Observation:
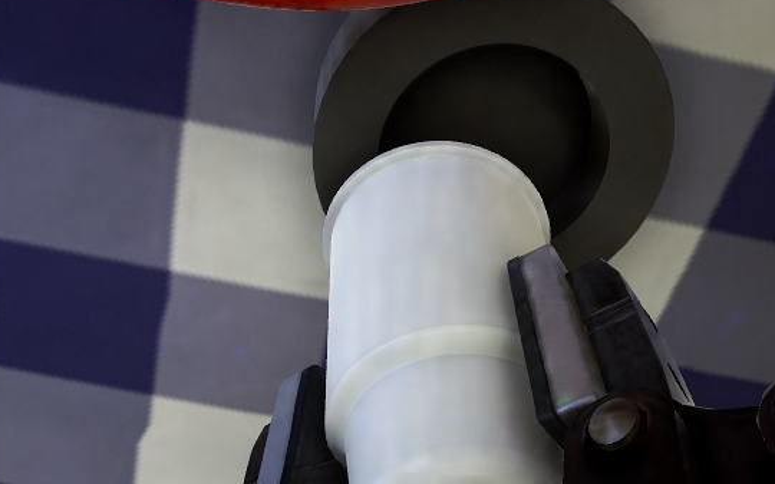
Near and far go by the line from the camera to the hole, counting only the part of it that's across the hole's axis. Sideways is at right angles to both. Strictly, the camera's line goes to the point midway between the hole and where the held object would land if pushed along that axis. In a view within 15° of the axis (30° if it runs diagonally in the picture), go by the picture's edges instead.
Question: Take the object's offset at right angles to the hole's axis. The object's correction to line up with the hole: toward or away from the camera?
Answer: Toward

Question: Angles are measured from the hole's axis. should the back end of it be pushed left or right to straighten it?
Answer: right

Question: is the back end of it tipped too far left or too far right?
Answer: left

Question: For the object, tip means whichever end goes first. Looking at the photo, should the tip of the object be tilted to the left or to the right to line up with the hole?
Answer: To the left.

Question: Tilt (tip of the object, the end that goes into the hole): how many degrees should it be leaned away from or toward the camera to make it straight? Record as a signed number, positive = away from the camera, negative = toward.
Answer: 4°

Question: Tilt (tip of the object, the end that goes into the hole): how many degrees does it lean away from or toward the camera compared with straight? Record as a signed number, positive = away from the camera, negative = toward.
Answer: -4°

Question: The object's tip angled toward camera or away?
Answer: toward

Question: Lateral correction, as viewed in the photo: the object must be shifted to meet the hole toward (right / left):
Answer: Right
